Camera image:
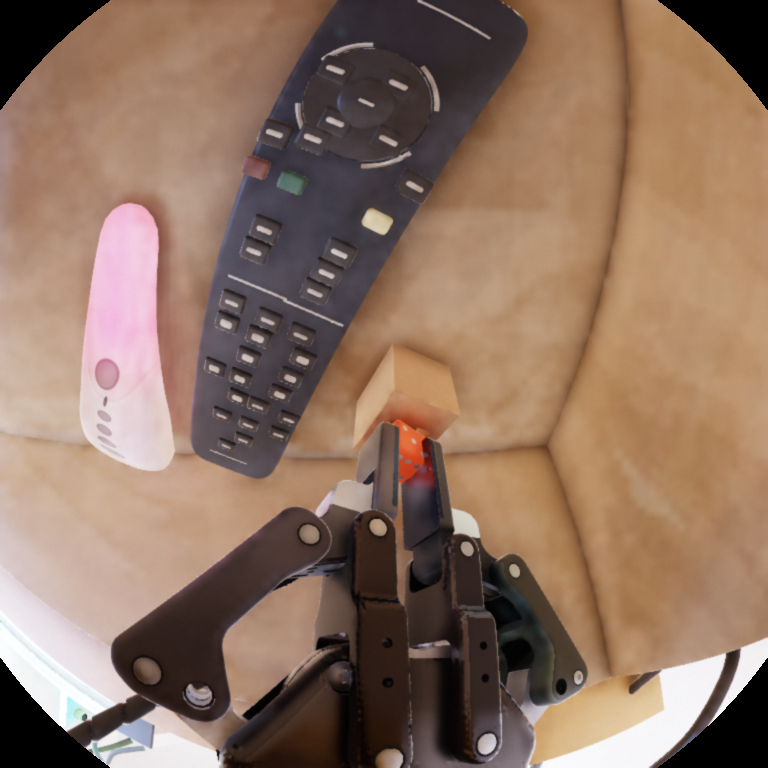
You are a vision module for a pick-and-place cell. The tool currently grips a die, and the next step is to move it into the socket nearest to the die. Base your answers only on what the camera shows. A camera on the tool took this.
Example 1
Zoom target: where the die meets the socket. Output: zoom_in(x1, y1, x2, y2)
zoom_in(350, 370, 470, 490)
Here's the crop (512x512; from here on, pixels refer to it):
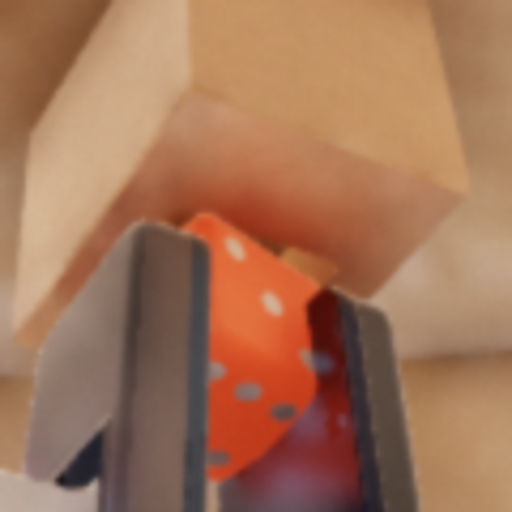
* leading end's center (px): (209, 289)
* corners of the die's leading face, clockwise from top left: (92, 294), (203, 201), (326, 282), (214, 366)
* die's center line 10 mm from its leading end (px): (212, 369)
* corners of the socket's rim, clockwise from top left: (172, 206), (342, 264), (248, 368), (88, 319)
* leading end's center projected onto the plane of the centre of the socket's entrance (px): (209, 279)
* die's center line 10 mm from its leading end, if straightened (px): (212, 376)

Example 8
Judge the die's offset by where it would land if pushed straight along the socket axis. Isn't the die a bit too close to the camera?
Yes

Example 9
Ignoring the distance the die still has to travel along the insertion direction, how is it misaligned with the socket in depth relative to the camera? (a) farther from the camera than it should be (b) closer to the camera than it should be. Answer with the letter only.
b

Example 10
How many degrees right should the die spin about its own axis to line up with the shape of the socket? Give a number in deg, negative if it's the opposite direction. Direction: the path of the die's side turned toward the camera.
-14

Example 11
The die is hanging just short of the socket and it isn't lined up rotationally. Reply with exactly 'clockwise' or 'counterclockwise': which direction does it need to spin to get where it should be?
counterclockwise

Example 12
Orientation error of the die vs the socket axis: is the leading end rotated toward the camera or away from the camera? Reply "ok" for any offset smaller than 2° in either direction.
away

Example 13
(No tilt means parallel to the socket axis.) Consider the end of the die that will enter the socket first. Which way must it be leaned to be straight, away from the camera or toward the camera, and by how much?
Toward the camera, 5°

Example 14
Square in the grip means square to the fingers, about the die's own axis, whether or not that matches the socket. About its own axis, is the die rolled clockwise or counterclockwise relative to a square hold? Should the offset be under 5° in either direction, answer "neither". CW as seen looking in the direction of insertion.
clockwise

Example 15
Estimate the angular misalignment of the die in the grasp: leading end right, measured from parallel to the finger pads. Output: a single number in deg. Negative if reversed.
0
